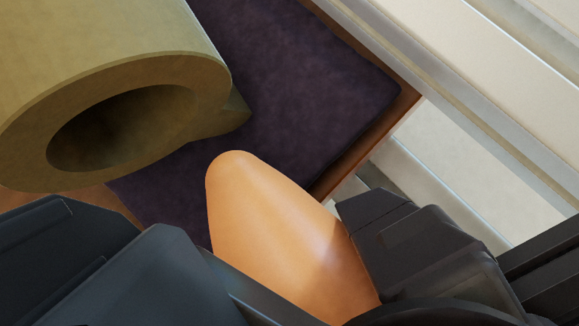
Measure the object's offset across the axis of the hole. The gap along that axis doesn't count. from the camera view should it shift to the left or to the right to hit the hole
to the left
